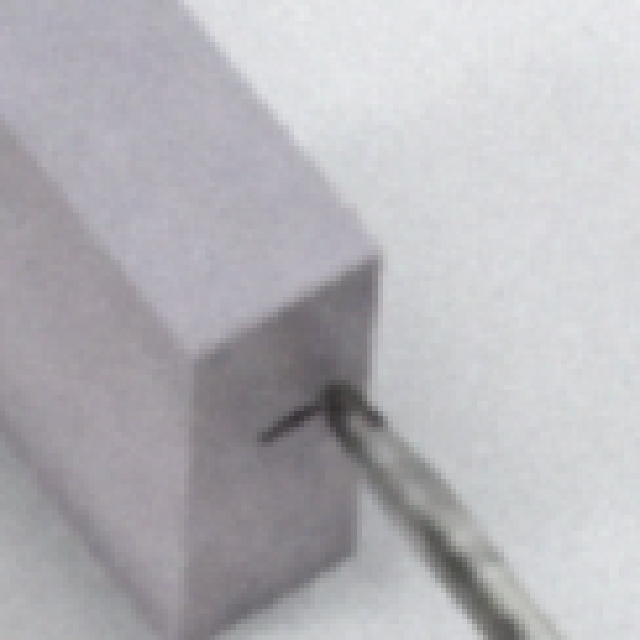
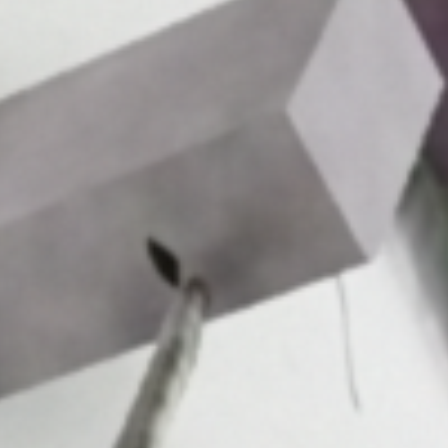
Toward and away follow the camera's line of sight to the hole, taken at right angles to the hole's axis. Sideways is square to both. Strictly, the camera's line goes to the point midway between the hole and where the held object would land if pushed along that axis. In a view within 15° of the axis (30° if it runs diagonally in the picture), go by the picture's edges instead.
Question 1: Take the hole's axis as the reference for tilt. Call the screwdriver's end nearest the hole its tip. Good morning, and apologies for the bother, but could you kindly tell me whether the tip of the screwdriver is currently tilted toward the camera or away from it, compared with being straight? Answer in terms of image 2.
Away

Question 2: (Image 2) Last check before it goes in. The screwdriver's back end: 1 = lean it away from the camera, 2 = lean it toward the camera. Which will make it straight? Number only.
1

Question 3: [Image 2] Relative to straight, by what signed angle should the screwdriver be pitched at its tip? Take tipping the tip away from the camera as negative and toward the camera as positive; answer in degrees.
+9°

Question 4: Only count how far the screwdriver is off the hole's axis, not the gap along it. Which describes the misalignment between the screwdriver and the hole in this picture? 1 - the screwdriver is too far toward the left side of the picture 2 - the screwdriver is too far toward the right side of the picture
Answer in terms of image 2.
2

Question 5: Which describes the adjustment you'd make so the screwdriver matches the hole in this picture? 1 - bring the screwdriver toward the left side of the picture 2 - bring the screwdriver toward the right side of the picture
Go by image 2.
1

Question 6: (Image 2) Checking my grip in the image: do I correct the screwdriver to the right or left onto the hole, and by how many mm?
Left, 4.1 mm

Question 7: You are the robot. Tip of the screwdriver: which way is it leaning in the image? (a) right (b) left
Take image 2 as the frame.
b

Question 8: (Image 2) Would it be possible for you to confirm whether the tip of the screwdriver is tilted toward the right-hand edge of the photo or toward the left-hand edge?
It is tilted toward the left-hand edge.

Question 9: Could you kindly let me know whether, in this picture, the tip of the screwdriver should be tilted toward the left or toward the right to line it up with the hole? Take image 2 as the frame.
The tip should be tilted toward the right.
